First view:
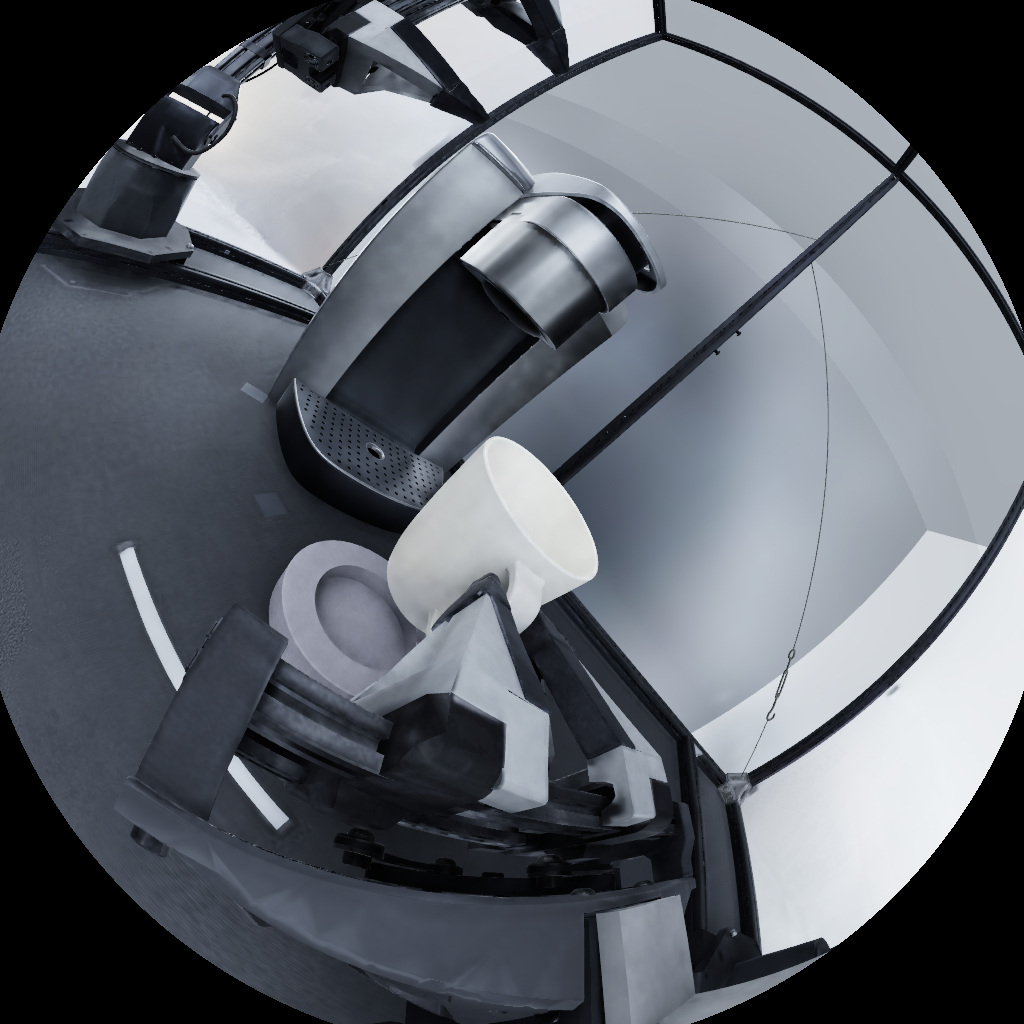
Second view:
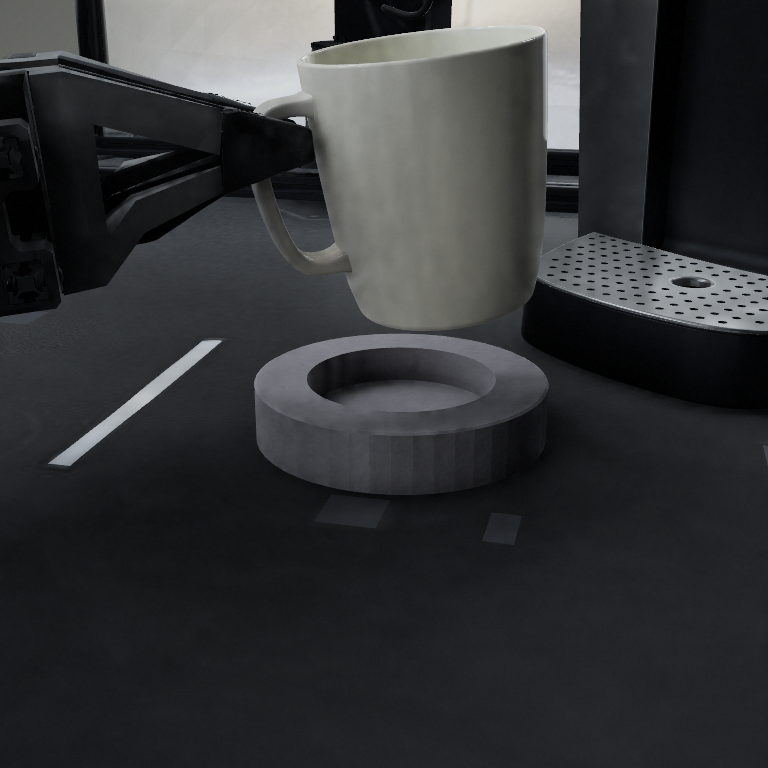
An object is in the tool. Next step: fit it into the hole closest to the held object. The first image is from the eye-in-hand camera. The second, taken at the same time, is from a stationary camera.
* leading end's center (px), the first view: (429, 590)
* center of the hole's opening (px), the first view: (368, 614)
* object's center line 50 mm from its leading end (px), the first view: (490, 545)
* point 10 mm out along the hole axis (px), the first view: (377, 606)
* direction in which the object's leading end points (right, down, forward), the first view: [-0.73, 0.56, 0.41]
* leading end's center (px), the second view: (446, 302)
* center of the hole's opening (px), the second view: (401, 377)
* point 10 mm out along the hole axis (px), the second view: (401, 351)
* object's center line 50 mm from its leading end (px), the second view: (432, 159)
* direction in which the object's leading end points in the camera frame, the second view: [0.12, 0.91, 0.39]
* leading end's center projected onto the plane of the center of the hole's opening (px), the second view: (444, 391)
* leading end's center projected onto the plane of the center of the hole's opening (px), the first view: (397, 618)
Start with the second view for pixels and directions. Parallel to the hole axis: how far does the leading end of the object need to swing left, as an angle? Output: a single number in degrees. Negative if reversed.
7
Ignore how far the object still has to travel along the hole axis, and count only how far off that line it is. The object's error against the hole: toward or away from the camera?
Toward
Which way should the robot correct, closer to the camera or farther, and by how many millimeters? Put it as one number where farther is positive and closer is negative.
+14.0 mm
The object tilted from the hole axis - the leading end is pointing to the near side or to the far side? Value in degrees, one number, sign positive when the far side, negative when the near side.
3
